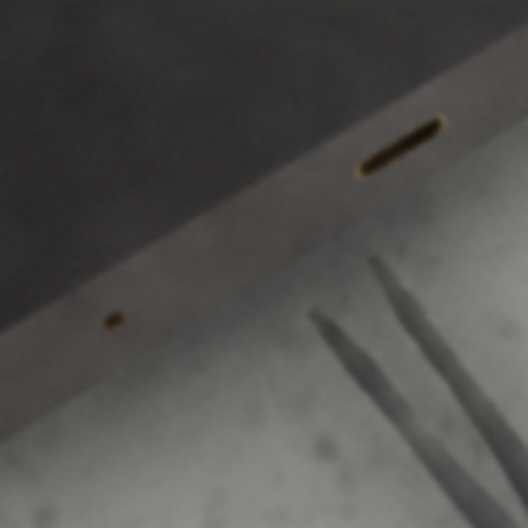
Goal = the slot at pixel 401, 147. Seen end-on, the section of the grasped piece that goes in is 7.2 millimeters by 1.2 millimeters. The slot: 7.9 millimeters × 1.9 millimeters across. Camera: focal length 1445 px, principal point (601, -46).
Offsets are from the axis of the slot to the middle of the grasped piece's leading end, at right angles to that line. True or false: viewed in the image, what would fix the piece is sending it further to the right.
True

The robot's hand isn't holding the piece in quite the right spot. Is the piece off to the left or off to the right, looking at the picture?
It's off to the left.

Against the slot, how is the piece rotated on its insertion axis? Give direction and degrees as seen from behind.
Anticlockwise 17°
